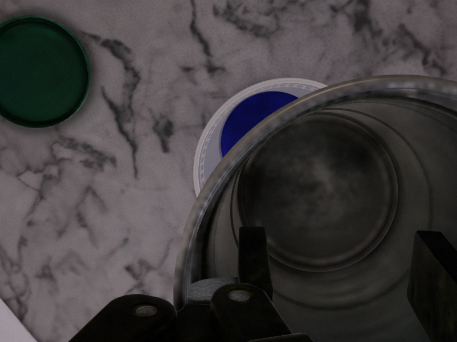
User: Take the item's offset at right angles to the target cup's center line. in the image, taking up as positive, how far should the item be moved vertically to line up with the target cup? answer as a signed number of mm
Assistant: -15.9 mm
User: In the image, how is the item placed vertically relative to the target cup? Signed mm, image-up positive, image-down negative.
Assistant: +15.9 mm
